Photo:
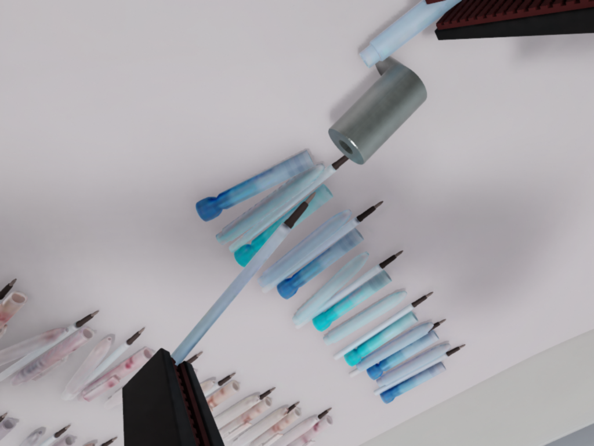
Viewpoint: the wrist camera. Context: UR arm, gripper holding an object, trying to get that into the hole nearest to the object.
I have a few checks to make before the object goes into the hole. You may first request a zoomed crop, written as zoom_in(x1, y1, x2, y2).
zoom_in(250, 120, 380, 250)
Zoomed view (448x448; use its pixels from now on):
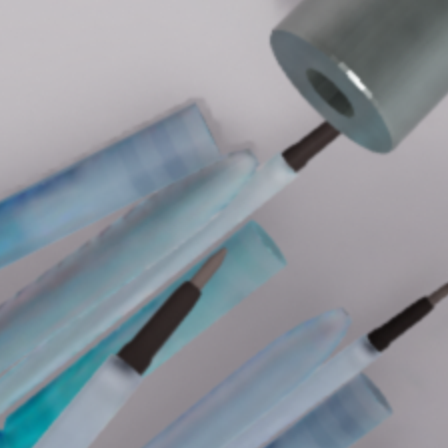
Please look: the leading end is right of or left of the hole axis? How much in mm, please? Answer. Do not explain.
right, 5 mm
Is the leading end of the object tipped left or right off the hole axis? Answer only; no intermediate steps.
left
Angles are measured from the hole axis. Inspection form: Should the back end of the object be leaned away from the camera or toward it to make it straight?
The back end should be leaned 6° away from the camera.
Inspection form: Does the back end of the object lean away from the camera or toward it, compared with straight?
The back end leans 6° toward the camera.
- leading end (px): (226, 248)
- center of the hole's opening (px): (330, 93)
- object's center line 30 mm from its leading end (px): (83, 419)
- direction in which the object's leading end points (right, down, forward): [0.63, -0.76, 0.16]
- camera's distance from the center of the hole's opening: 18.4 cm
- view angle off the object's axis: 76°
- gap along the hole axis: 25 mm
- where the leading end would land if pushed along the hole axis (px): (354, 116)
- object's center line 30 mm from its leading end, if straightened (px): (70, 408)
